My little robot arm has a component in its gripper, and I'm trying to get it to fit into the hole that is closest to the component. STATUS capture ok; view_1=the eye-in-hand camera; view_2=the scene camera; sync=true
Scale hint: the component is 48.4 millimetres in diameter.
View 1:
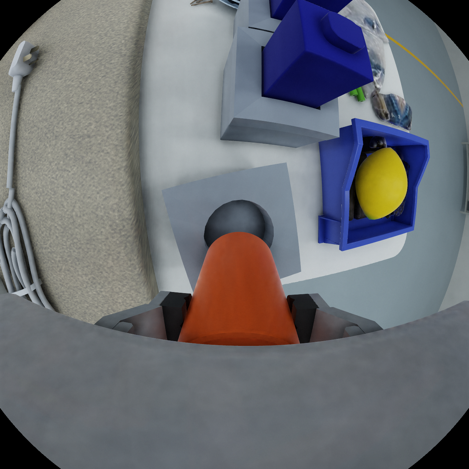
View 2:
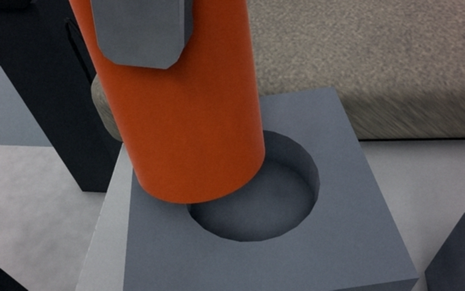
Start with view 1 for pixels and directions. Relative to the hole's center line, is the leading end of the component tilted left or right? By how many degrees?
Right, 12 degrees
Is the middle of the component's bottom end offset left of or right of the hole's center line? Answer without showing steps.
Left
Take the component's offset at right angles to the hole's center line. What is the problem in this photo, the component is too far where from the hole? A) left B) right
A
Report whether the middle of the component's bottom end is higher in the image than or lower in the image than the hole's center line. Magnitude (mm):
Lower, 18.0 mm
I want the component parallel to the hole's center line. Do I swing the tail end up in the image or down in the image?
Up
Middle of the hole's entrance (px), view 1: [240, 235]
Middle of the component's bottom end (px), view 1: [239, 263]
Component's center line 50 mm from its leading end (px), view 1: [238, 309]
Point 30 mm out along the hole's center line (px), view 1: [251, 249]
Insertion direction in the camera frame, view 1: [-0.19, -0.25, 0.95]
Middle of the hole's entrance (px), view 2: [249, 178]
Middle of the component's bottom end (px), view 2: [201, 158]
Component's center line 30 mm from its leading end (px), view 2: [183, 87]
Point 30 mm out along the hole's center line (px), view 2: [244, 123]
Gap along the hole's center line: 8.3 mm
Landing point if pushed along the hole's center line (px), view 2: [204, 172]
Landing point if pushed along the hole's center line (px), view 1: [236, 259]
